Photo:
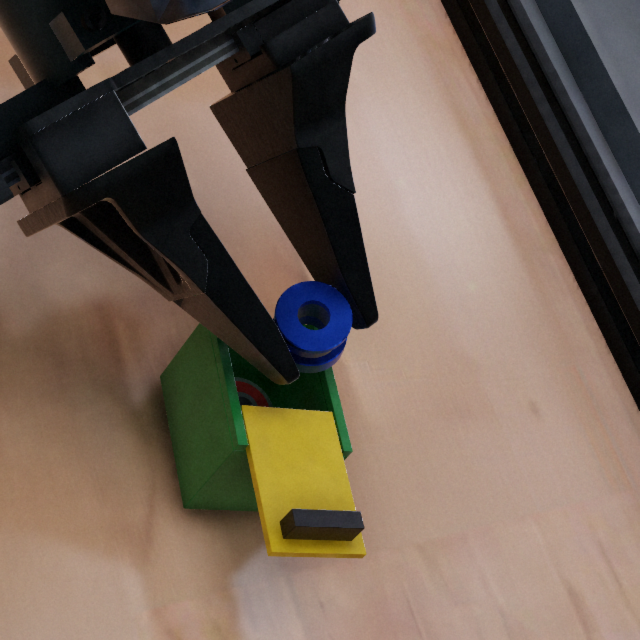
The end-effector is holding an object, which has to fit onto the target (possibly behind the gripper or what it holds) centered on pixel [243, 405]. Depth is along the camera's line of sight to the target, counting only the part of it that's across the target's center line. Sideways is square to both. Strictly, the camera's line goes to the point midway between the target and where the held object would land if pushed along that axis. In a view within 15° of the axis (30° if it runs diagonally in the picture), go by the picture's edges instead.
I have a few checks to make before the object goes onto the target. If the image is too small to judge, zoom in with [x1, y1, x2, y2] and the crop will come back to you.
[190, 250, 430, 490]
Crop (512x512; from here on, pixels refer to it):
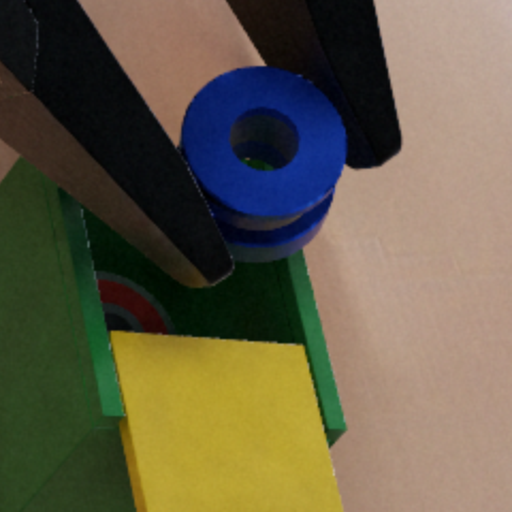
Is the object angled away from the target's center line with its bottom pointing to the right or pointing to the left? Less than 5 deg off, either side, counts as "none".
right
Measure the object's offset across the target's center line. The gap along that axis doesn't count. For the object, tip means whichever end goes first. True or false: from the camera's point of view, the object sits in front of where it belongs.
False
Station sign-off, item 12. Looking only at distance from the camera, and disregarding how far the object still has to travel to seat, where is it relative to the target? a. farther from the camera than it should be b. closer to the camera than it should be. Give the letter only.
a
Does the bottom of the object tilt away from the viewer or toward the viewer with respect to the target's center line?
away
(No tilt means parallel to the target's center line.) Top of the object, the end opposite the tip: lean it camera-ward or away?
Away
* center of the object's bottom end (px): (250, 189)
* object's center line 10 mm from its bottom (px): (260, 153)
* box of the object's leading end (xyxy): [169, 117, 330, 263]
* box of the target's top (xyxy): [46, 270, 180, 395]
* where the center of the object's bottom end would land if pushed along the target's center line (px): (137, 323)
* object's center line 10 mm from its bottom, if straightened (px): (287, 144)
